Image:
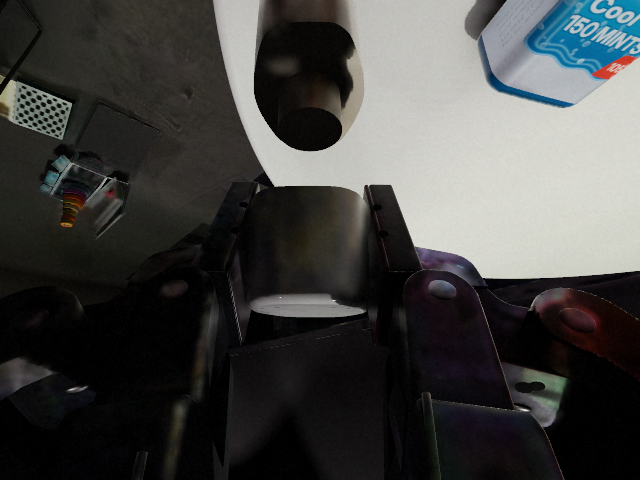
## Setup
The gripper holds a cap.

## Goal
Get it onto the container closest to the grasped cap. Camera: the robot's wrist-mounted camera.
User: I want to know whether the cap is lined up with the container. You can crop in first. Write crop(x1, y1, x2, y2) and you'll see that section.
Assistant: crop(110, 10, 450, 350)
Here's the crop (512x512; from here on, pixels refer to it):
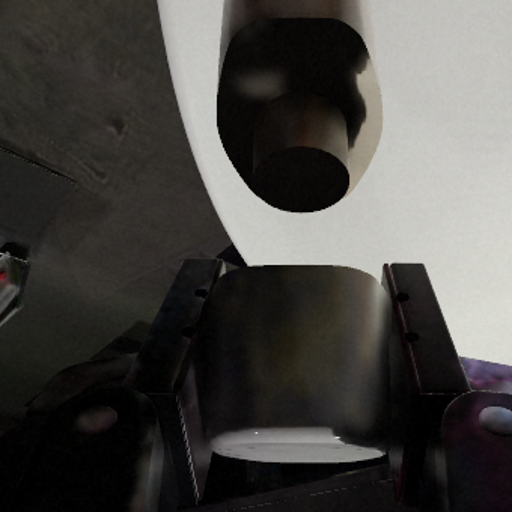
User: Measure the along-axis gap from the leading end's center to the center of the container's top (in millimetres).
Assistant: 25.7
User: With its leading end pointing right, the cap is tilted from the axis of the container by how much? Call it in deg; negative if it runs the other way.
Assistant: 1
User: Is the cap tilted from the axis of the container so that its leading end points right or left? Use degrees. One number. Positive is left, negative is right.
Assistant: -1
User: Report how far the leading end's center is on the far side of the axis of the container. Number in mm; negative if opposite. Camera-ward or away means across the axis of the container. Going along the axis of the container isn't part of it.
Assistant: 5.0
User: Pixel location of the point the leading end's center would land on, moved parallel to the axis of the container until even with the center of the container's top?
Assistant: (300, 200)
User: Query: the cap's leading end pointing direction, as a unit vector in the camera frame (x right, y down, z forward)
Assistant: [0.00, -0.96, 0.28]
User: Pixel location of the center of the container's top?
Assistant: (302, 182)
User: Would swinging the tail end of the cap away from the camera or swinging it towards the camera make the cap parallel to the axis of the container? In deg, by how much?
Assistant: 7° towards
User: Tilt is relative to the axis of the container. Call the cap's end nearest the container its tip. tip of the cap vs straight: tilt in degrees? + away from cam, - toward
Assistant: -7°
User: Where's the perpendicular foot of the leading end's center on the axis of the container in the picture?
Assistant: (304, 306)
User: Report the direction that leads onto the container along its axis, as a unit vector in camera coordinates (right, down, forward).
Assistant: [-0.02, -0.92, 0.38]
